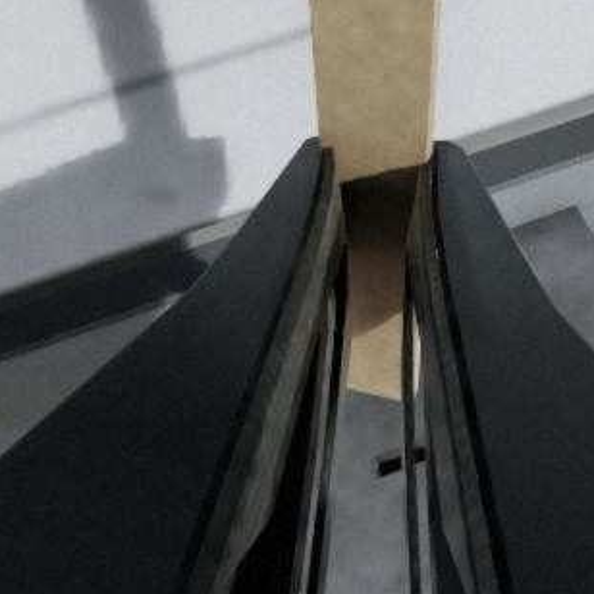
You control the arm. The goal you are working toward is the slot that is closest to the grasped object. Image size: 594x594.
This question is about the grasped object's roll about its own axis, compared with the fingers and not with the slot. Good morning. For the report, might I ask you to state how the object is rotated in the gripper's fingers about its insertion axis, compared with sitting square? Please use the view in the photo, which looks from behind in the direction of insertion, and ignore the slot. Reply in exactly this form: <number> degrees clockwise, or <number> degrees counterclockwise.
14 degrees clockwise
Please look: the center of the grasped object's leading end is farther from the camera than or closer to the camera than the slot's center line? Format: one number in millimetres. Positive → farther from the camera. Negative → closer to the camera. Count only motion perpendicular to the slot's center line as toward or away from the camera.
-6.3
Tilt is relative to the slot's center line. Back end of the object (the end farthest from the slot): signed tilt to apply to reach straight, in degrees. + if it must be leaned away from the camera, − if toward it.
8°
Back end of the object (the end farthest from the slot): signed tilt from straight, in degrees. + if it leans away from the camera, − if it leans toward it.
-8°
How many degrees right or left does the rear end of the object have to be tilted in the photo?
10° left.
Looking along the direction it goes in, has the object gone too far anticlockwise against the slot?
No
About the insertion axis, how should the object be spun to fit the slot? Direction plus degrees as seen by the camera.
CCW 31°
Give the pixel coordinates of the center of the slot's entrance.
[411, 453]
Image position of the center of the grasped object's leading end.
[377, 387]
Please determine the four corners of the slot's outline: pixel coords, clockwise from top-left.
[374, 457], [443, 430], [450, 450], [379, 478]
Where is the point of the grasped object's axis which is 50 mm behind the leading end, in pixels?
[372, 145]
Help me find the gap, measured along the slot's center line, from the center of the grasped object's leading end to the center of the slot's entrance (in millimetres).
29.0 mm
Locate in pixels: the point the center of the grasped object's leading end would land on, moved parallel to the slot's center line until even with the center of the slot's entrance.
[416, 492]
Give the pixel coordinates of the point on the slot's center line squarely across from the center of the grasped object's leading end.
[373, 348]
